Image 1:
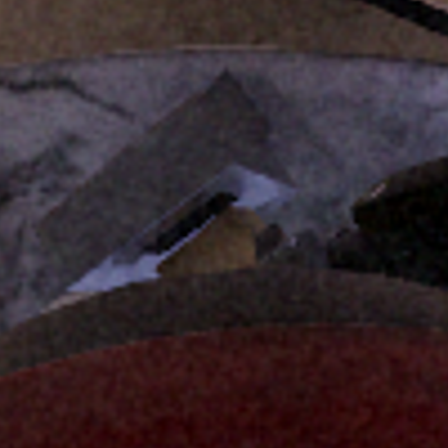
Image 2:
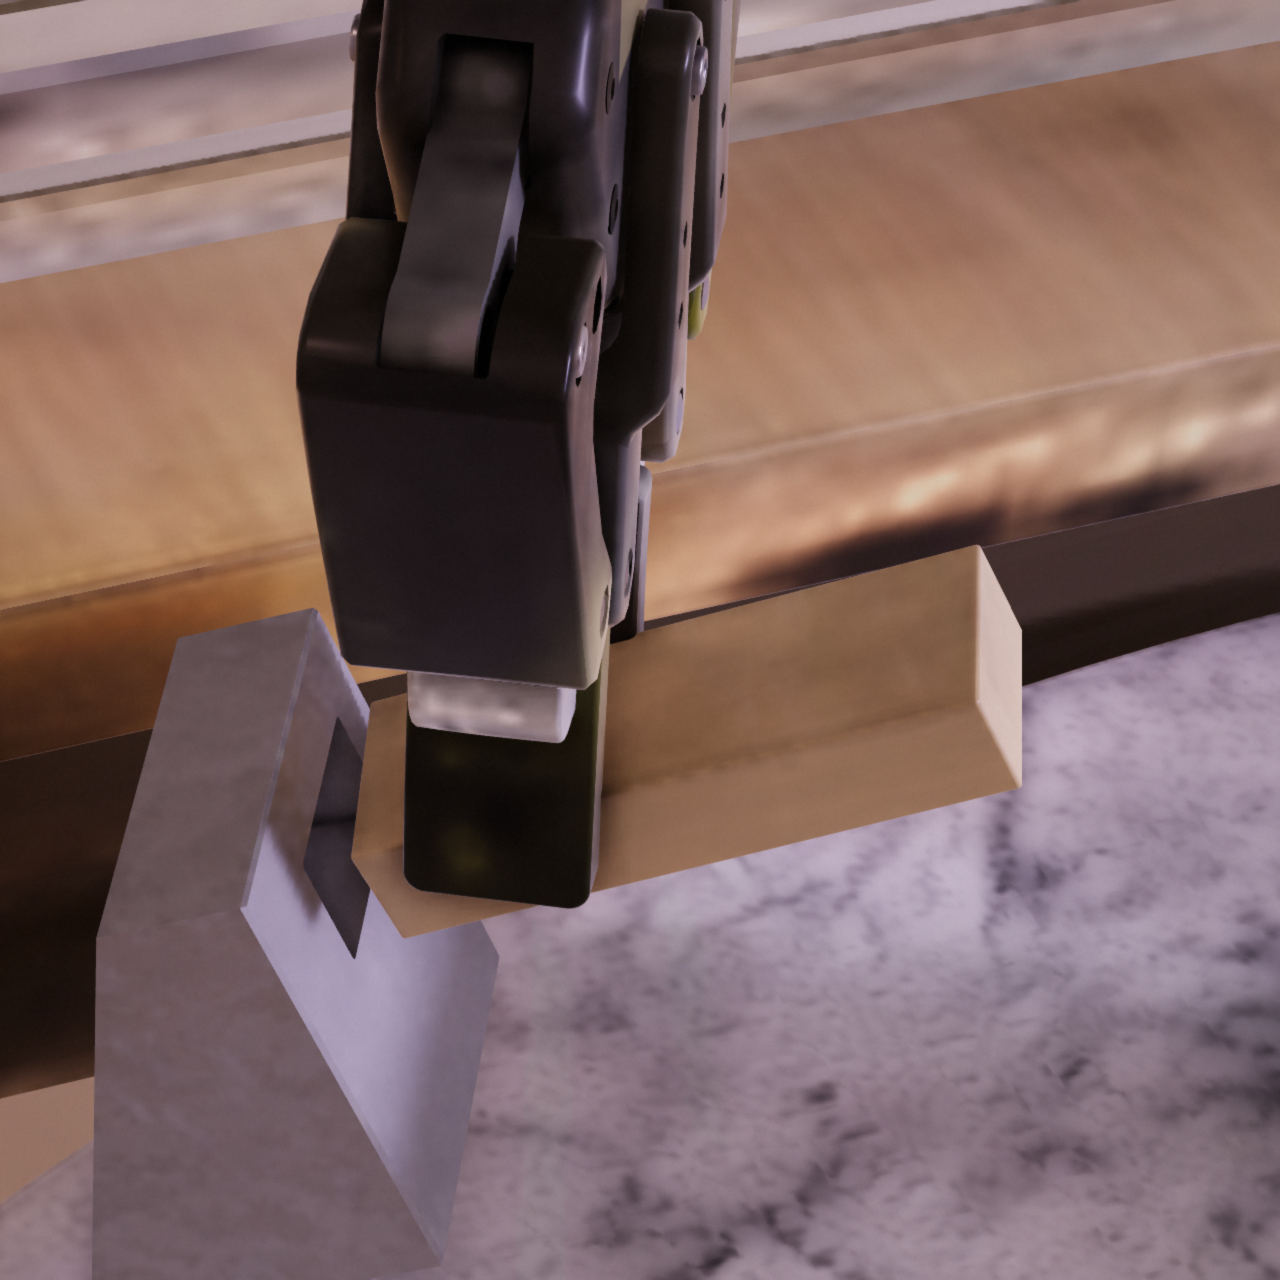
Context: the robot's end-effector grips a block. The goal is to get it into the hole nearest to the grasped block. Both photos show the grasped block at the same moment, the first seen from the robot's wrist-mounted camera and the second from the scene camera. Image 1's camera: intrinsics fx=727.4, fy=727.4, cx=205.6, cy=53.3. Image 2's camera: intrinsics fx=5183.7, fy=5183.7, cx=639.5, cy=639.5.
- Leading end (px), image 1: (204, 237)
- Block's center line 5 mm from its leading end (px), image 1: (215, 254)
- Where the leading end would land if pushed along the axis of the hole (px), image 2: (348, 828)
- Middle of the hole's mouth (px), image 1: (189, 224)
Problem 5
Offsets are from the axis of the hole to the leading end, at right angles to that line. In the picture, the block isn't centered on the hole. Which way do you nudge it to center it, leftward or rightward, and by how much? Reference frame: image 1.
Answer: Leftward, 1.6 mm
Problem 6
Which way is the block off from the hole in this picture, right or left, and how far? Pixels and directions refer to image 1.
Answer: Right, 1.6 mm
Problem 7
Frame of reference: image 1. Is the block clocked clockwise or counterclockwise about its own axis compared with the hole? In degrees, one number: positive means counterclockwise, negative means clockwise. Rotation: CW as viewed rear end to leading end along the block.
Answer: 5
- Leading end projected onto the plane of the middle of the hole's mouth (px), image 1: (195, 221)
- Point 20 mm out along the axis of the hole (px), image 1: (231, 296)
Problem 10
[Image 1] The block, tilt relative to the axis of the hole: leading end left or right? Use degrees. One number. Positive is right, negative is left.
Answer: -1
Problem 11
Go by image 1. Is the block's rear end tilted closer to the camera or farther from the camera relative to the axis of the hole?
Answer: Closer
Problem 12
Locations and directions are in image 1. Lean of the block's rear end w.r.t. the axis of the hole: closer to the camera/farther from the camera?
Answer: Closer
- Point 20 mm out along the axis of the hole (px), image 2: (505, 803)
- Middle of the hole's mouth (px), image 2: (346, 837)
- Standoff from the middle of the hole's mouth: 4.7 mm
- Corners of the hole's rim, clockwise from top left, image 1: (135, 253), (220, 191), (240, 197), (162, 255)
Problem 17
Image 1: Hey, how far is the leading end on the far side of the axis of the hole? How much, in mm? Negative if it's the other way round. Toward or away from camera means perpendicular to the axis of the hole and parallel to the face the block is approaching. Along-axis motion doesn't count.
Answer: -0.4
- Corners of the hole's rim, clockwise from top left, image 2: (337, 714), (387, 809), (354, 961), (302, 865)
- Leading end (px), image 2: (385, 820)
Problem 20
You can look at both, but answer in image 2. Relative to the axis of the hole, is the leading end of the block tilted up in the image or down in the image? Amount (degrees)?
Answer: Down, 2 deg
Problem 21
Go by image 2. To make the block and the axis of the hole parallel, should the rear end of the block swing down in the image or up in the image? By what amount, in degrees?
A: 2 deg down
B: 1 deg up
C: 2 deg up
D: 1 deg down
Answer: A
